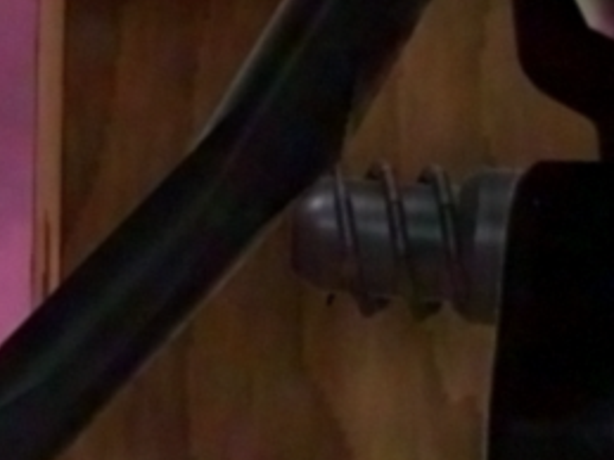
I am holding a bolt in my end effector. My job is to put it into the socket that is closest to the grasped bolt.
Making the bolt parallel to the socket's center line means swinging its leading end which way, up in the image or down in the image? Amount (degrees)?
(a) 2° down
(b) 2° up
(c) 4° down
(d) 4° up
c
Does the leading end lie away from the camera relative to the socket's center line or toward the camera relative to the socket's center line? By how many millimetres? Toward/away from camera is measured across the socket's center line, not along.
Unclear from this view: probably between 14.0 mm toward and 8.0 mm away. A closer look or another angle would help.
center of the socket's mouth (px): [46, 309]
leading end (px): [291, 231]
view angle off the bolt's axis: 88°
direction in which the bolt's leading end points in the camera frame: [-0.99, -0.08, 0.12]
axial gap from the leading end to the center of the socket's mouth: 15.1 mm
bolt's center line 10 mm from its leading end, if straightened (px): [453, 232]
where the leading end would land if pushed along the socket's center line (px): [48, 230]
